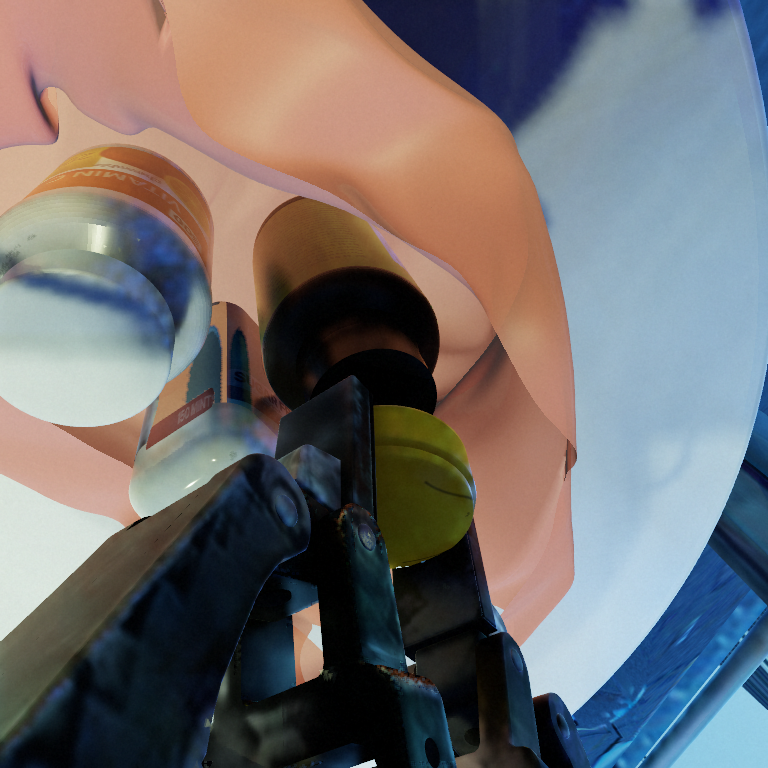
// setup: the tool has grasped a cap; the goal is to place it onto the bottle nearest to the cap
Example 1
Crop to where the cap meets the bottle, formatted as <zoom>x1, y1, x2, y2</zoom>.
<zoom>270, 280, 600, 610</zoom>
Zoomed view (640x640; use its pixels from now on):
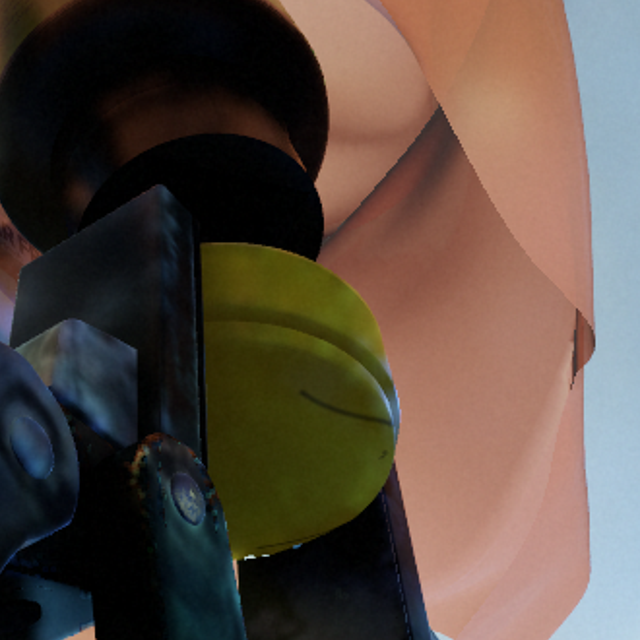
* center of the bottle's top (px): x=201, y=245
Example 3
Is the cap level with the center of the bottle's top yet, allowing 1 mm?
no
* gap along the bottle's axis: 9.1 mm
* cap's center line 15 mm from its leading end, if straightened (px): x=251, y=453
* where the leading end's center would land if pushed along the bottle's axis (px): x=205, y=321
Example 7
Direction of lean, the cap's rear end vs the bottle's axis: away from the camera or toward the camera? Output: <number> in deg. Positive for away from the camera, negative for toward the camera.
+2
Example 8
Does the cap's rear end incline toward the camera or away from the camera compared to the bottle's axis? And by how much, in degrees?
away, 2°
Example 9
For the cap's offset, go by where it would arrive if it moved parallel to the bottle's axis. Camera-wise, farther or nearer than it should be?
Farther
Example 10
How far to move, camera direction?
11.7 mm toward the camera.
